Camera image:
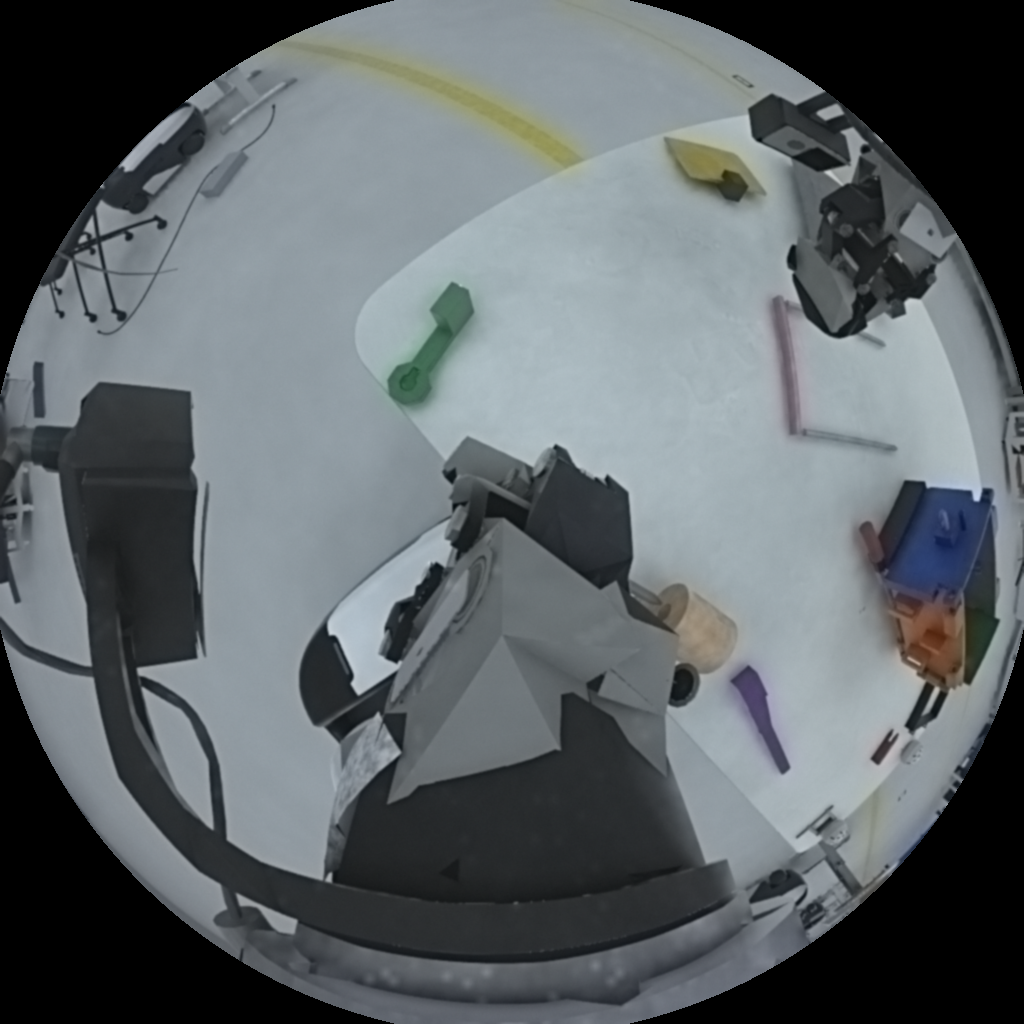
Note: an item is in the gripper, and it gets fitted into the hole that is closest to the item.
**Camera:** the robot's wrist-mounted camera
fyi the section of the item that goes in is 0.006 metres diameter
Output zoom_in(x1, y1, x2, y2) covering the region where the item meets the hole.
zoom_in(600, 550, 700, 650)
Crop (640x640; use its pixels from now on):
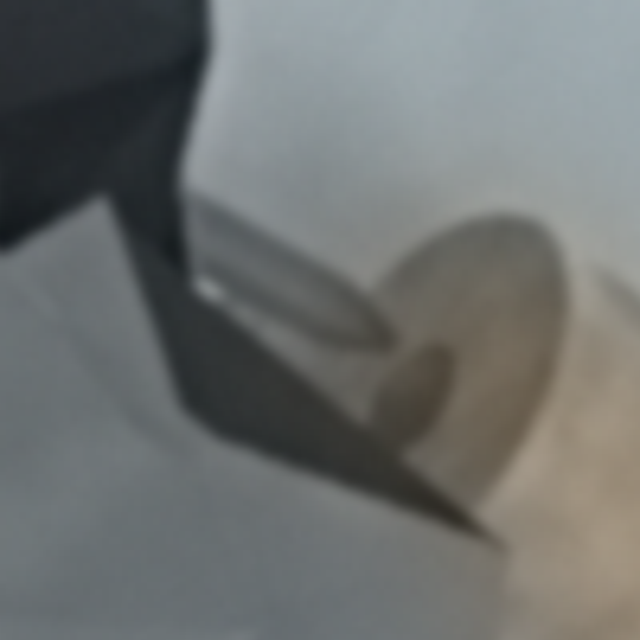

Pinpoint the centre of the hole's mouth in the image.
(410,400)

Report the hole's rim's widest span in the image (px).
133

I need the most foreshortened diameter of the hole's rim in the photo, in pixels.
67

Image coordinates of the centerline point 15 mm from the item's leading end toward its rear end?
(263,271)

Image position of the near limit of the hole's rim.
(438,420)

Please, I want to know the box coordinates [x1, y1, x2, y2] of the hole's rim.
[364, 342, 457, 459]

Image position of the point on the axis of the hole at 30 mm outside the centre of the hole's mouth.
(138,219)

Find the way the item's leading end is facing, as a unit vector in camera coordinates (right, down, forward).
[0.85, 0.50, 0.16]

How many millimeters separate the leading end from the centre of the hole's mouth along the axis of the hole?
3.3 mm

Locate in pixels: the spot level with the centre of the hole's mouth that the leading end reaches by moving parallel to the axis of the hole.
(420,364)
